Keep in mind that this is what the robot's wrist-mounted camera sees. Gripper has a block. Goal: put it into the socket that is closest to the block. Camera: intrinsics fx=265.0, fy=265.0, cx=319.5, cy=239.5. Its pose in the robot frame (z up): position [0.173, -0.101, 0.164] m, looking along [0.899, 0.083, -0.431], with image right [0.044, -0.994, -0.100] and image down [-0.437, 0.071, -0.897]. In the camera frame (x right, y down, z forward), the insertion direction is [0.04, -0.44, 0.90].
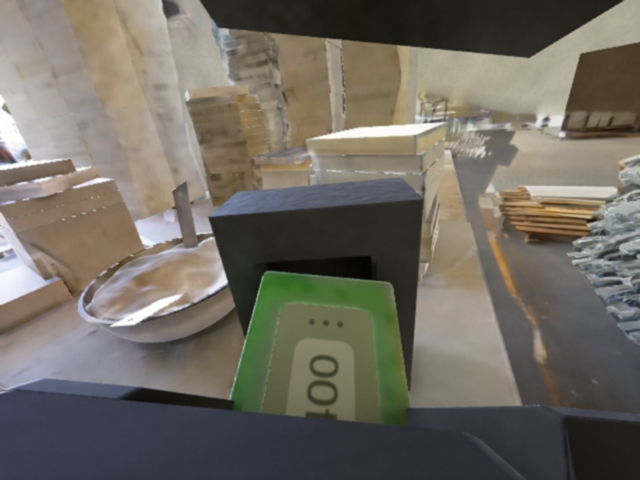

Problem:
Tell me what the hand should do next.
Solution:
Tilt the block's rear end 20.0 degrees toward the viewer, pivoting on its leading end. Twist it 10.5 degrees anticlockwise, as seen from its rear end. Move the block 4.7 mm to the left. Then push it straight in.
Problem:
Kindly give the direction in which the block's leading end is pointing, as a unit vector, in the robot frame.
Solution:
[0.94, -0.06, 0.34]
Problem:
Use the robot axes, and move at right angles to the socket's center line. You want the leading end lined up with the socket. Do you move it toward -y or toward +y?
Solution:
+y
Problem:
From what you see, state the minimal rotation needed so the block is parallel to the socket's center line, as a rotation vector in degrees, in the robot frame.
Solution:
[0, 20, 4]
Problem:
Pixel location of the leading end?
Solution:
(325, 293)
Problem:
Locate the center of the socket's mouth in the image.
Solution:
(316, 286)
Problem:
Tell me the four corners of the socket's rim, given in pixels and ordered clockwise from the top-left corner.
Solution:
(252, 263), (376, 255), (377, 308), (264, 313)
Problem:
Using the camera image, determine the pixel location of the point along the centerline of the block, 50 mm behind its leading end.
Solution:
(318, 412)
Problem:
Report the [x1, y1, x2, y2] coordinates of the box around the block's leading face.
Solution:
[264, 269, 392, 313]
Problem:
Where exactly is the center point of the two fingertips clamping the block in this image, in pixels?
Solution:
(316, 425)
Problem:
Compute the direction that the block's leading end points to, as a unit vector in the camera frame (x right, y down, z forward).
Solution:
[0.07, -0.72, 0.69]
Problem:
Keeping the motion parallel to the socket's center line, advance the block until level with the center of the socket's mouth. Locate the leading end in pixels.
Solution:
(326, 287)
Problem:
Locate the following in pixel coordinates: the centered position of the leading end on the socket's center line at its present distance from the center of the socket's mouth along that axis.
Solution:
(316, 292)
